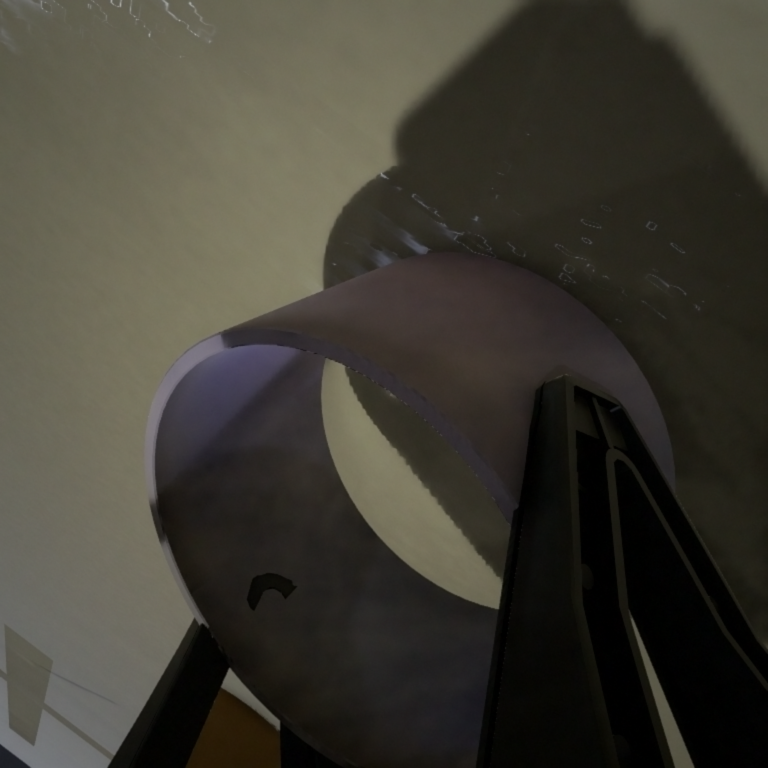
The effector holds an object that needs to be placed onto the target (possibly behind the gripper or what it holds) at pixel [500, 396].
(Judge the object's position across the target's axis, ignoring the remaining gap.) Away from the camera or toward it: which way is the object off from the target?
away
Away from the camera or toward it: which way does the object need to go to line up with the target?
toward
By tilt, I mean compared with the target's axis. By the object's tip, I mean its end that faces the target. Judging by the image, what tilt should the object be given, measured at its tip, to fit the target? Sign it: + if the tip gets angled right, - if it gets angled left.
-12°
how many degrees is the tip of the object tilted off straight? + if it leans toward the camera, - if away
-13°
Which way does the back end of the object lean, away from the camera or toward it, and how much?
Toward the camera, 13 degrees.
